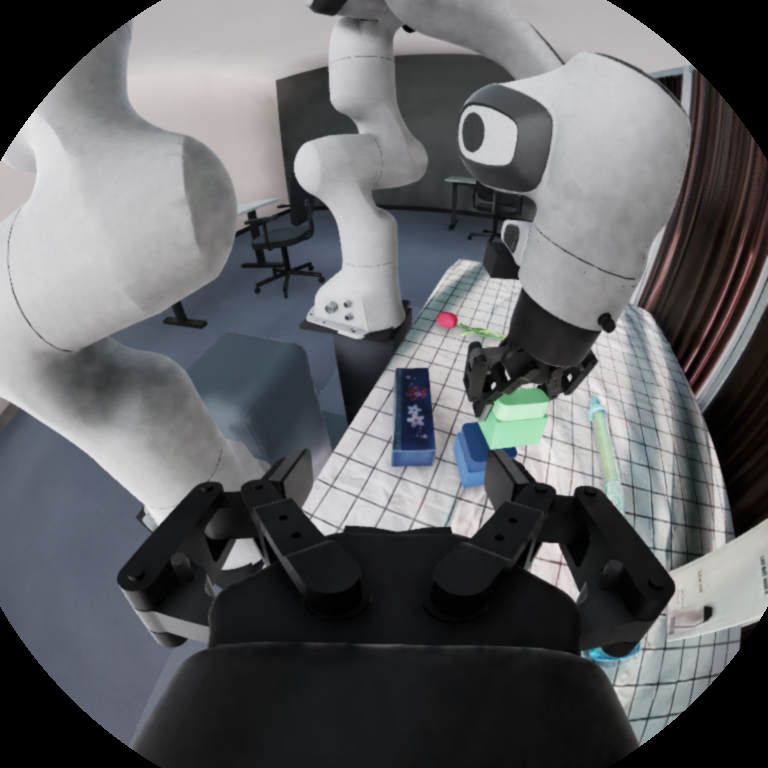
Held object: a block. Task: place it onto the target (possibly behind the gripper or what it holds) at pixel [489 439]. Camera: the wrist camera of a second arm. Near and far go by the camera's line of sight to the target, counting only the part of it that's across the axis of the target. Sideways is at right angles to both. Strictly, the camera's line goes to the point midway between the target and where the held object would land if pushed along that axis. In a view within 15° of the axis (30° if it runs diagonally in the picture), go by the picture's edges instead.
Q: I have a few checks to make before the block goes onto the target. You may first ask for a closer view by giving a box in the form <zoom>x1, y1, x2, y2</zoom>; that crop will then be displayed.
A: <zoom>440, 350, 580, 490</zoom>
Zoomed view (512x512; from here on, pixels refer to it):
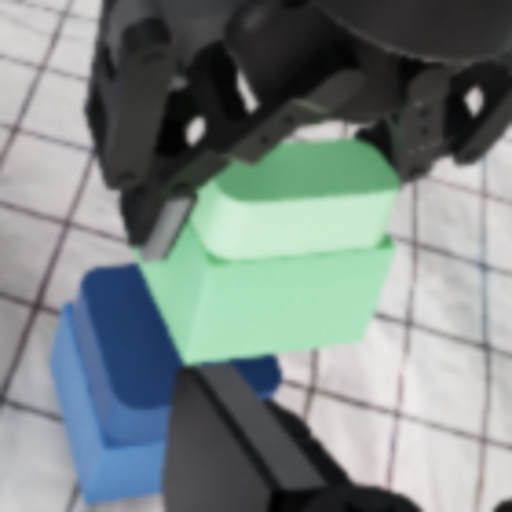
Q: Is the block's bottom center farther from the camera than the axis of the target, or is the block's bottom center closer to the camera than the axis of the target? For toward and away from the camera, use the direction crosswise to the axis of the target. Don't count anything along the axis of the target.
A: farther
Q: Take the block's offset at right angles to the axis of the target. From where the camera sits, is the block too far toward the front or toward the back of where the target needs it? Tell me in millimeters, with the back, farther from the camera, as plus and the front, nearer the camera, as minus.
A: +8.7 mm
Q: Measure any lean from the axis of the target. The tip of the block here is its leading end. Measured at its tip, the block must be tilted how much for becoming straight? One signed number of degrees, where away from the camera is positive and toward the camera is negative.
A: +10°
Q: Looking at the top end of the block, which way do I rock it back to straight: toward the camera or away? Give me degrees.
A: Toward the camera, 10°
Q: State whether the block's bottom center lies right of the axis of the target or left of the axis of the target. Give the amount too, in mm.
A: 14.1 mm right
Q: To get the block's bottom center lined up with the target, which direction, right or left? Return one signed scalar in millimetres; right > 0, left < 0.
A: -14.1
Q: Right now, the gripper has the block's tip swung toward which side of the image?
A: Right
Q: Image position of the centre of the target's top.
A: [181, 328]
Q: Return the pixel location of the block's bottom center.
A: [241, 288]
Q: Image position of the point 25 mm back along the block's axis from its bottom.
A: [258, 226]
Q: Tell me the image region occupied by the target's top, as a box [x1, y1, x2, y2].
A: [74, 250, 291, 415]
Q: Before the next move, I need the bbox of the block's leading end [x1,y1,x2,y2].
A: [124, 223, 363, 365]
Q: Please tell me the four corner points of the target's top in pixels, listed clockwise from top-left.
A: [74, 268], [234, 250], [291, 389], [117, 415]
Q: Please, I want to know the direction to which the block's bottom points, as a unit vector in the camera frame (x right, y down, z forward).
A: [0.02, 0.85, 0.53]
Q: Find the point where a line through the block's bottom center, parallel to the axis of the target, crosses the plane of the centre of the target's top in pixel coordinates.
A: [227, 324]
